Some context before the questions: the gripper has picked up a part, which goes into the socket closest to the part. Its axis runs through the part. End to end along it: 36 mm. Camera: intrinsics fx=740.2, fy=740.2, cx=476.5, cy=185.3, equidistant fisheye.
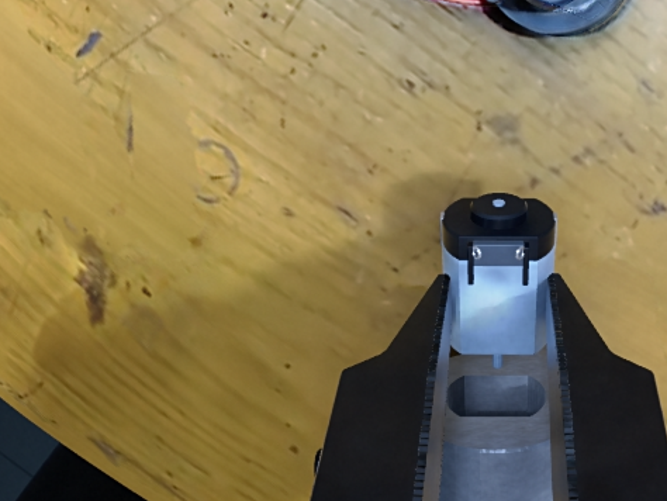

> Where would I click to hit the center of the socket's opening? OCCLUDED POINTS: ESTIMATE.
(495, 395)

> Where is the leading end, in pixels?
(497, 366)

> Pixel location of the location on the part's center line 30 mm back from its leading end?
(498, 233)

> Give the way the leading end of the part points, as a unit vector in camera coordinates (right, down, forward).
[0.01, 0.90, 0.43]

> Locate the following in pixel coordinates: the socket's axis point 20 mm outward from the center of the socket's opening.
(495, 309)

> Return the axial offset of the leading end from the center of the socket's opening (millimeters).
9 mm

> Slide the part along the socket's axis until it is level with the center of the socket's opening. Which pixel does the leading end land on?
(497, 403)

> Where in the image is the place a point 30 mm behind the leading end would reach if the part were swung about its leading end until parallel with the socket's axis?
(496, 223)

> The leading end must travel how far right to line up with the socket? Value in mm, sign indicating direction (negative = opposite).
0

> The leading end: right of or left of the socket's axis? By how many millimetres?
0 mm

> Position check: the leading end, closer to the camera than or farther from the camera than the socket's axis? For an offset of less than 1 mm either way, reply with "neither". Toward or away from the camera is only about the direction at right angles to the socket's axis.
closer

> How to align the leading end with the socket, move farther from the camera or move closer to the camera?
farther

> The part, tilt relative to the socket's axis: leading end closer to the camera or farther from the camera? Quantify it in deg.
farther, 8 degrees
